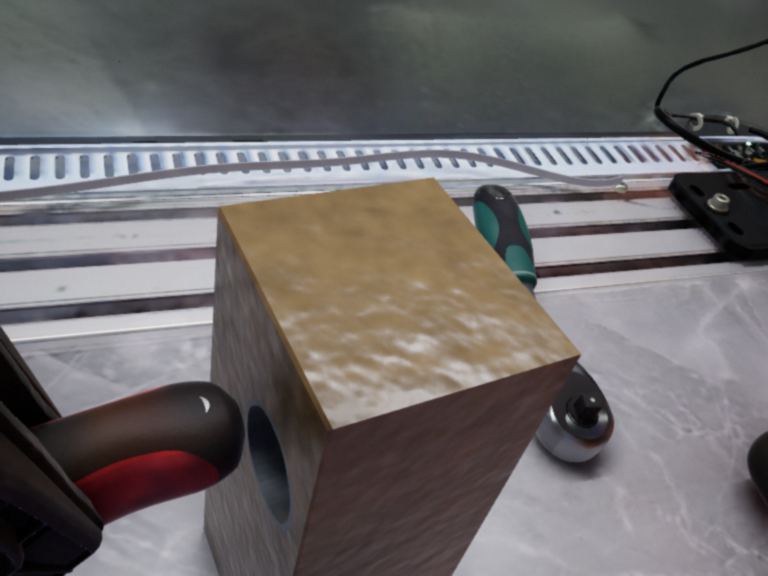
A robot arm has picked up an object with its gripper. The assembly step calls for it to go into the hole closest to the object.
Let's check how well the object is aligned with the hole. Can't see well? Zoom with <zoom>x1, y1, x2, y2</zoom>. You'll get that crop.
<zoom>10, 136, 450, 576</zoom>
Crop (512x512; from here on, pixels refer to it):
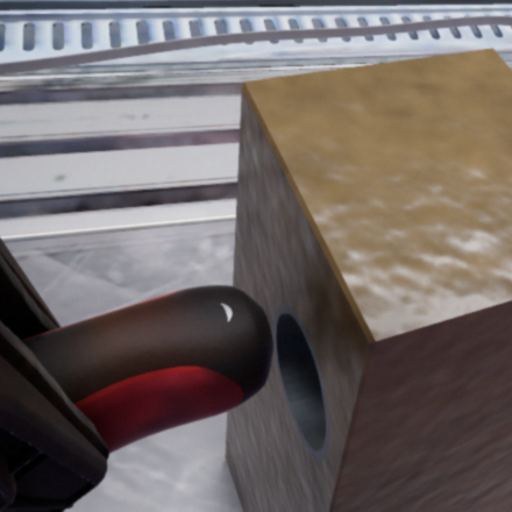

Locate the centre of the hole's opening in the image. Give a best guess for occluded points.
(299, 380)

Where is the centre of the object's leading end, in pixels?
(266, 328)

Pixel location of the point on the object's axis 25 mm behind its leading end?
(104, 384)

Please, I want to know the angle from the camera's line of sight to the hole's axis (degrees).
76°

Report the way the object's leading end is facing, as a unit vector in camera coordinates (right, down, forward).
[0.89, -0.26, 0.38]

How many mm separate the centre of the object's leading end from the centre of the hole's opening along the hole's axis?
4.0 mm

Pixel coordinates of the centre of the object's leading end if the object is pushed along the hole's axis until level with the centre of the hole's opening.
(291, 321)

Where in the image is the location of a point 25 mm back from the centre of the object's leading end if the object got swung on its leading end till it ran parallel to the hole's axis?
(101, 374)

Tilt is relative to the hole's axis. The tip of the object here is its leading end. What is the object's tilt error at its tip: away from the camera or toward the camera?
The tip is off by 5° toward the camera.

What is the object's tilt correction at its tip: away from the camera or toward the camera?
The tip needs 5° away from the camera.

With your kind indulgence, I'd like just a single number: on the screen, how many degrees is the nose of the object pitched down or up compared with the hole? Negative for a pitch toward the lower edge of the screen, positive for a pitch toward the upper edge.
+3°

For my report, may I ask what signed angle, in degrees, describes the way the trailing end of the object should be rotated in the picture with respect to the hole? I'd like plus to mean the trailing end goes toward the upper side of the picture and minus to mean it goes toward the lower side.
+3°

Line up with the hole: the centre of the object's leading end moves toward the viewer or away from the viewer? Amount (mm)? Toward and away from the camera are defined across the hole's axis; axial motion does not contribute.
away, 4.0 mm

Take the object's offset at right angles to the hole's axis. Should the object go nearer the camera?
No

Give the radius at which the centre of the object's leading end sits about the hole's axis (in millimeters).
10.3 mm
